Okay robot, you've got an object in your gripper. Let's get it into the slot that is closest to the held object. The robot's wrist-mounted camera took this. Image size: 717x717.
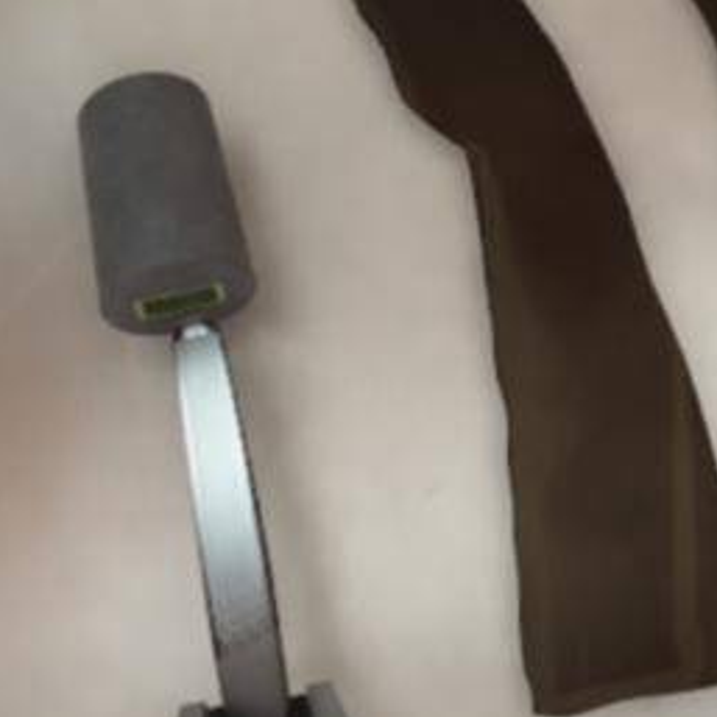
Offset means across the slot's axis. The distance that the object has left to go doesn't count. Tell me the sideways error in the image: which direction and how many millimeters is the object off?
Right, 2 mm
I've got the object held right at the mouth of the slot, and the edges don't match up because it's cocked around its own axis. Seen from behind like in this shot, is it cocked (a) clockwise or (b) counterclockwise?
b
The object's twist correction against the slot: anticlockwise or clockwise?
The twist correction is clockwise.
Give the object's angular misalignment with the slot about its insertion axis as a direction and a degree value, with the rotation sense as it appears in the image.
anticlockwise 9 deg
